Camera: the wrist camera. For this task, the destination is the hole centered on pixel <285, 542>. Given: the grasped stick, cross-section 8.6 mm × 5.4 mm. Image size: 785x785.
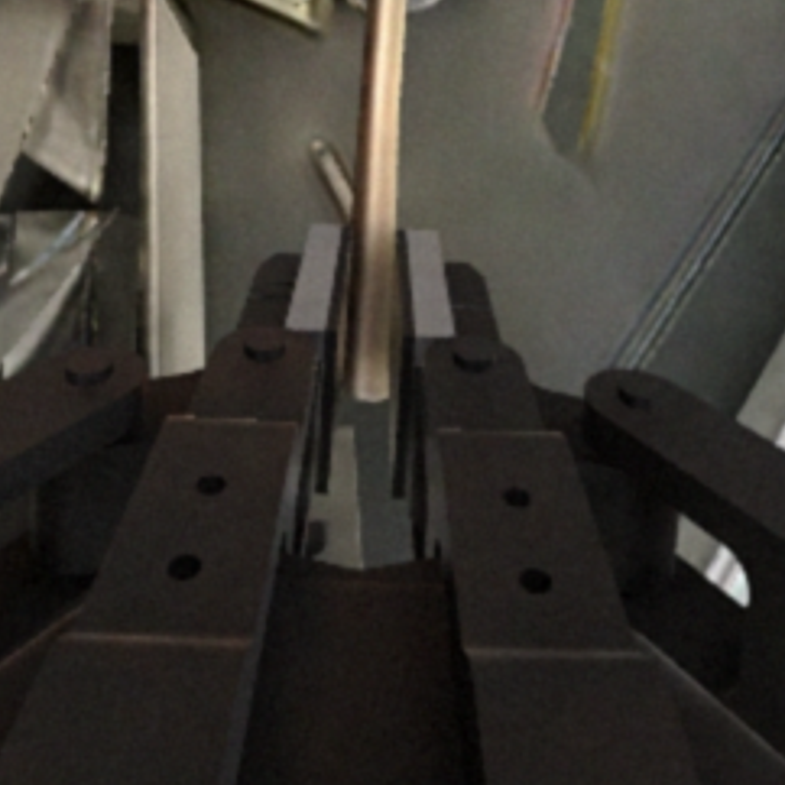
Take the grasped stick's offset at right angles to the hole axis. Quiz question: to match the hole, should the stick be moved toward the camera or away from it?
Toward it
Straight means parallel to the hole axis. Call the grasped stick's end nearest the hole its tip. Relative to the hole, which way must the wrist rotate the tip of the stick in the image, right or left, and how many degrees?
Right, 7 degrees
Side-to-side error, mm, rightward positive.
13.7 mm
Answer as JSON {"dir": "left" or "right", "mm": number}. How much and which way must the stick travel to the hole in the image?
{"dir": "left", "mm": 13.7}
